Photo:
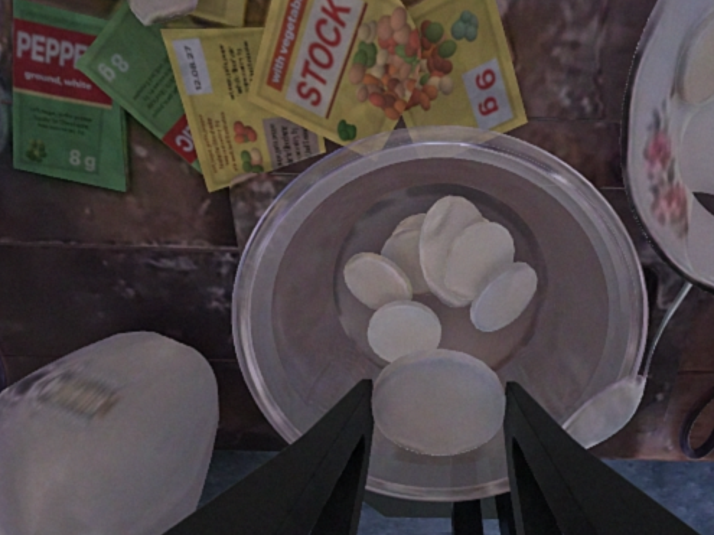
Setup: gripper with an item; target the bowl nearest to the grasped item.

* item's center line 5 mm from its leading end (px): (439, 412)
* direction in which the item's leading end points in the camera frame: [-0.02, -0.51, 0.86]

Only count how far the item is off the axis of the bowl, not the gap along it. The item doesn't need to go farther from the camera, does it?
Yes, it does.

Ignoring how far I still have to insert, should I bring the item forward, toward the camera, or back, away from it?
I should bring it back.
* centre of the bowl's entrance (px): (440, 348)

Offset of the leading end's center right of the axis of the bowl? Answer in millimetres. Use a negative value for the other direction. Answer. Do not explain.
-1

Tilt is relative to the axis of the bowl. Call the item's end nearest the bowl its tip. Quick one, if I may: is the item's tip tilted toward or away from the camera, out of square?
Toward

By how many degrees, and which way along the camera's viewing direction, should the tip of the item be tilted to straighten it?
11° away from the camera
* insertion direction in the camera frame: [0.00, -0.33, 0.94]
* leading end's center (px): (438, 399)
